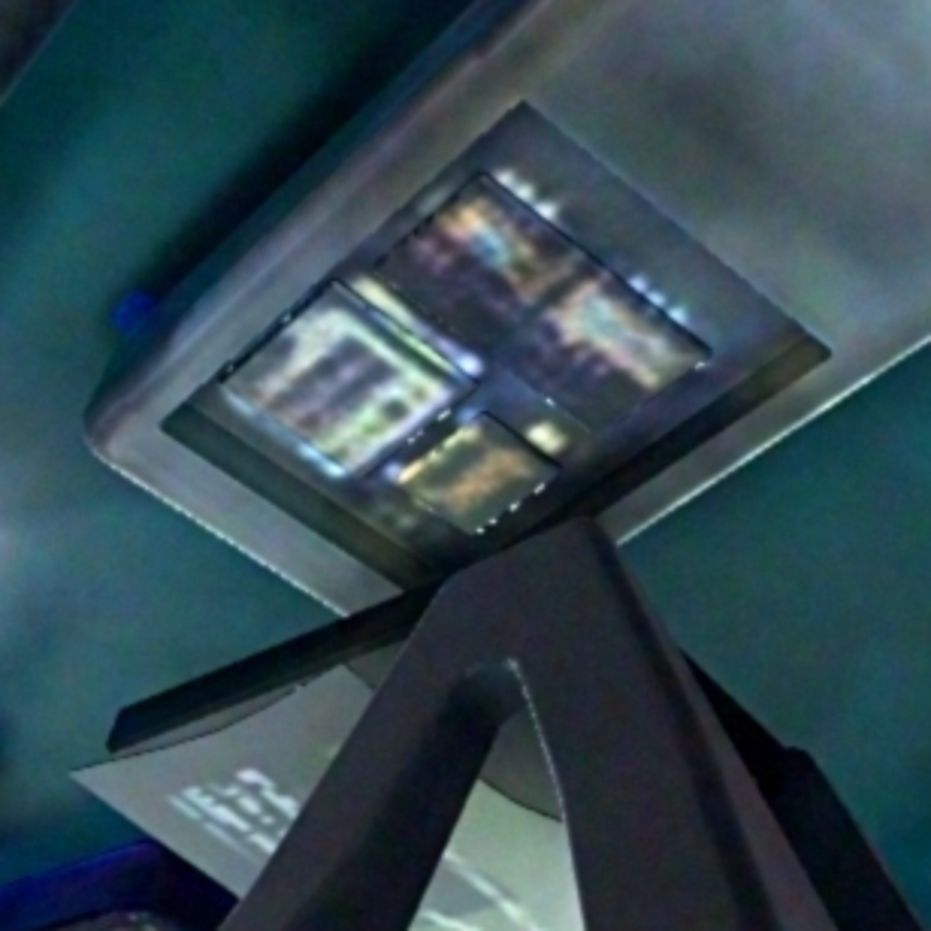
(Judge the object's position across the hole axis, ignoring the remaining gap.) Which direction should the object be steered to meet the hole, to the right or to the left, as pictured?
It should be steered to the left.

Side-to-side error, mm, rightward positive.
4.5 mm

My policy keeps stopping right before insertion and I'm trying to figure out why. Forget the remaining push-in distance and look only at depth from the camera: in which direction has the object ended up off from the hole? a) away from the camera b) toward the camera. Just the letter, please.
a

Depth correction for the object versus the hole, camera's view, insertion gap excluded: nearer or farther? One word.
nearer

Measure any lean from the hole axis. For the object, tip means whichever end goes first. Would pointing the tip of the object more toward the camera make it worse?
Yes

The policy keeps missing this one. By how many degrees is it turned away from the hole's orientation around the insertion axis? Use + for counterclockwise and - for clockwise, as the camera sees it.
-11°
